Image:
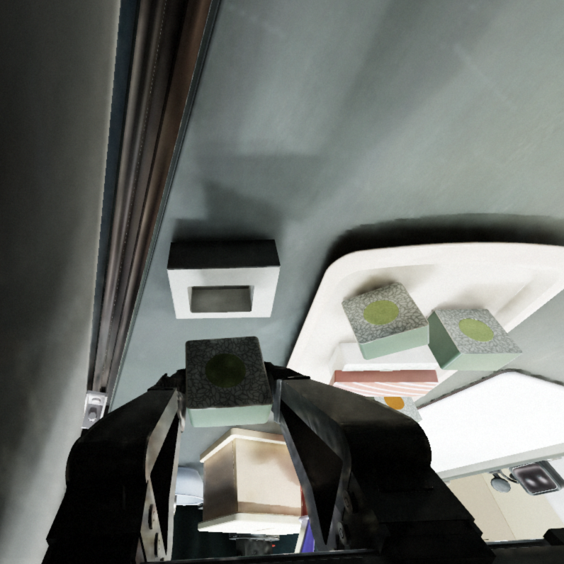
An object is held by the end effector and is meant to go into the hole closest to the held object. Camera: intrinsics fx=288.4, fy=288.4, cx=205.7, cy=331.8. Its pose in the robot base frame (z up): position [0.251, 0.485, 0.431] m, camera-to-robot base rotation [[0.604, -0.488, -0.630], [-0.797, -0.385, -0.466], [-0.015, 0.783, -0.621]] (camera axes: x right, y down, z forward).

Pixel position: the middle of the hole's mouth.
(220, 299)
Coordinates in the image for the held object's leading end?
(221, 349)
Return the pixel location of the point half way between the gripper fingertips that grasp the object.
(223, 372)
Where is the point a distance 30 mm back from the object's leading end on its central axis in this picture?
(226, 401)
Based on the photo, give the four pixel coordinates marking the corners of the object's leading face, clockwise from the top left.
(185, 340), (257, 335), (254, 357), (189, 361)
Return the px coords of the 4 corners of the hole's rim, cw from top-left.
(186, 286), (254, 284), (251, 311), (190, 313)
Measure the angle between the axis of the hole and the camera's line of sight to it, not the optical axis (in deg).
45 deg
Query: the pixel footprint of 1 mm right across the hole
1.7
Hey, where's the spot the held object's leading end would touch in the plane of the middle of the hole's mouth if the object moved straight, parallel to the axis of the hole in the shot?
(220, 302)
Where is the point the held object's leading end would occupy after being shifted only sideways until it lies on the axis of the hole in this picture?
(221, 346)
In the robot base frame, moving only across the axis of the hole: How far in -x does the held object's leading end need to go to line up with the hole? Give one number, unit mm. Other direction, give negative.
-2
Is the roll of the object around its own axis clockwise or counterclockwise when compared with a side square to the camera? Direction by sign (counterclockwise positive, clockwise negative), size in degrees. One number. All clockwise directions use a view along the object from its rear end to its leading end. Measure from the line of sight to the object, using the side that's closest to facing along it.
-2
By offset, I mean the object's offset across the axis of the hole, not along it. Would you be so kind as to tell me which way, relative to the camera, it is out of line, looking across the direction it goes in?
Away from the camera
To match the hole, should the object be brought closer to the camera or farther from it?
Closer
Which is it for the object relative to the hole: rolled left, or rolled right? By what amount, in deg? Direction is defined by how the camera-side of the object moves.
Left, 1 deg
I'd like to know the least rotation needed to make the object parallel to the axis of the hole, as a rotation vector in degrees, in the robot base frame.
[-3, -2, 0]
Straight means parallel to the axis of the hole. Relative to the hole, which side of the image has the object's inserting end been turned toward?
Left
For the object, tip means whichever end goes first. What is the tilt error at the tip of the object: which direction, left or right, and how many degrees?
Left, 3°
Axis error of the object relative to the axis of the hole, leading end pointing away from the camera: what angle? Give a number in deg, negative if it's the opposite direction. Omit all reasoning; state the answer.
0
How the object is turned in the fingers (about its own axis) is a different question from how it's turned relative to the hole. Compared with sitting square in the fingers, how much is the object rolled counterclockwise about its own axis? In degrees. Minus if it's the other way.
+1
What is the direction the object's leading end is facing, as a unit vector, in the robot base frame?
[-0.03, 0.05, -1.00]
